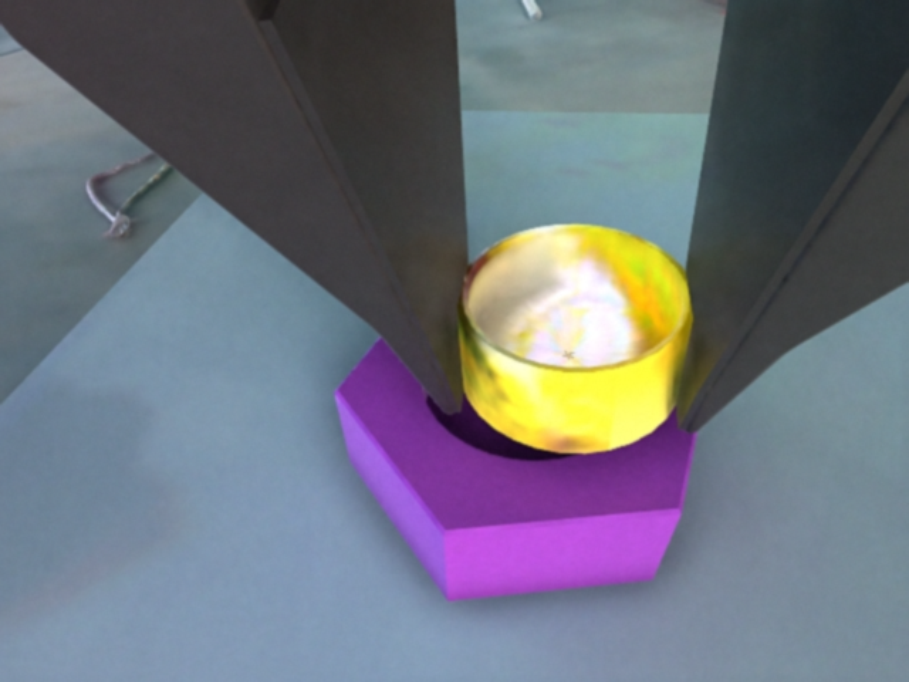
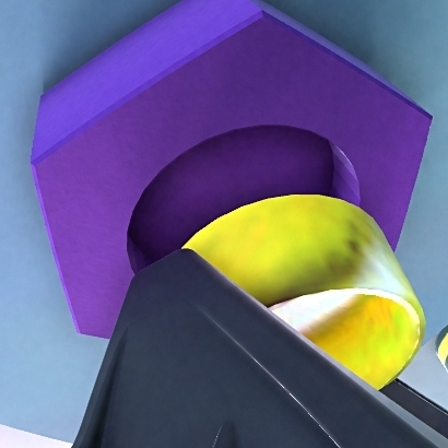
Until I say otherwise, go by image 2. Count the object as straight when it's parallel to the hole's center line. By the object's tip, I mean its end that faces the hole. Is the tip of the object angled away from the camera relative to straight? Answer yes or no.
yes

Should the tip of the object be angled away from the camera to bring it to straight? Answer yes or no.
no

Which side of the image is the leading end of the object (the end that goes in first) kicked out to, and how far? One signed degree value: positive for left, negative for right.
-5°

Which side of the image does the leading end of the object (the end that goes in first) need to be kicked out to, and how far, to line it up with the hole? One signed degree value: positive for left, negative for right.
5°

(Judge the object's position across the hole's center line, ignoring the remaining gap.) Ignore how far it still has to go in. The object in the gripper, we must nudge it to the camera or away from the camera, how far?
To the camera, 7.7 mm.
